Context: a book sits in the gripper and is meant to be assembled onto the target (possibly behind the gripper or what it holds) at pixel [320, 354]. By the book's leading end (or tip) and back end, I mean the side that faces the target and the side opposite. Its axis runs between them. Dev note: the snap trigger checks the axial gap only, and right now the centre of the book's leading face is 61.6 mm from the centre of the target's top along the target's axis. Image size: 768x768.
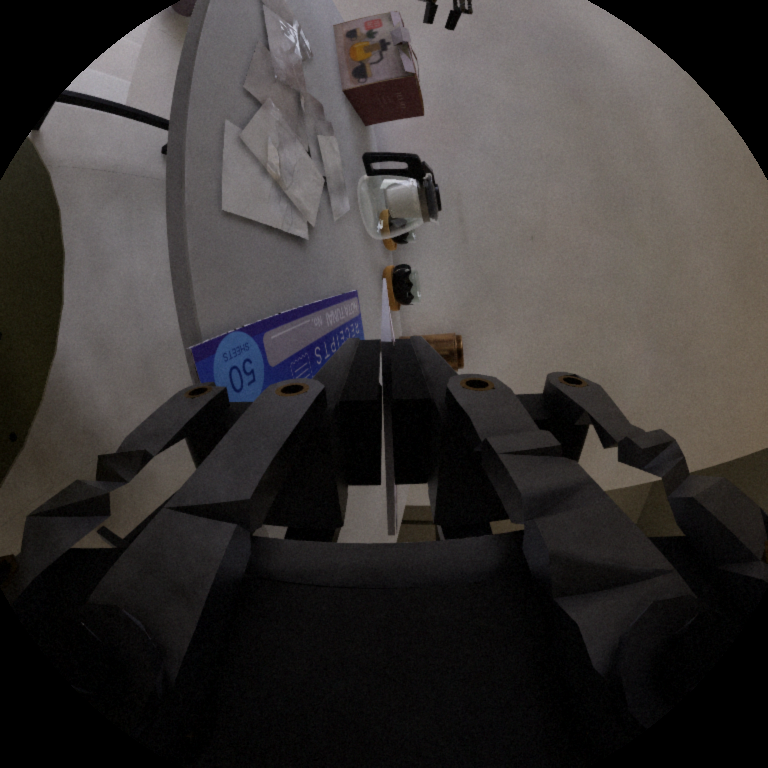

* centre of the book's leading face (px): (384, 348)
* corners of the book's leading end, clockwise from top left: (382, 278), (385, 349), (387, 535), (380, 341)
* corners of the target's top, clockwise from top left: (188, 348), (357, 289), (367, 357), (248, 503)
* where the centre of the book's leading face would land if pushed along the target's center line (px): (315, 354)
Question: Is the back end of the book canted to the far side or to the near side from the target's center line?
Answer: far side
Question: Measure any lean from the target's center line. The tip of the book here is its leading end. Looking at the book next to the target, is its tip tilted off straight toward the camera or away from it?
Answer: Its tip is tilted off toward the camera.
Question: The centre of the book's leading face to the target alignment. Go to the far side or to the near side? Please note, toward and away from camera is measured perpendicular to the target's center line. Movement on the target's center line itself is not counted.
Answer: far side
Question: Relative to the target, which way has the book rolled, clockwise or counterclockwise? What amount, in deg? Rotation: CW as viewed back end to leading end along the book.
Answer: 3 deg counterclockwise
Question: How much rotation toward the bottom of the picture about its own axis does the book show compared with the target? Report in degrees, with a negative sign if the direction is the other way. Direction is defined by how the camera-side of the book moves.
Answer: +3
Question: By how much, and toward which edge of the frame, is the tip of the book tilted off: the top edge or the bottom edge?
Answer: 3° toward the top edge
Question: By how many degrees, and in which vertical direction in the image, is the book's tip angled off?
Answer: 3° up
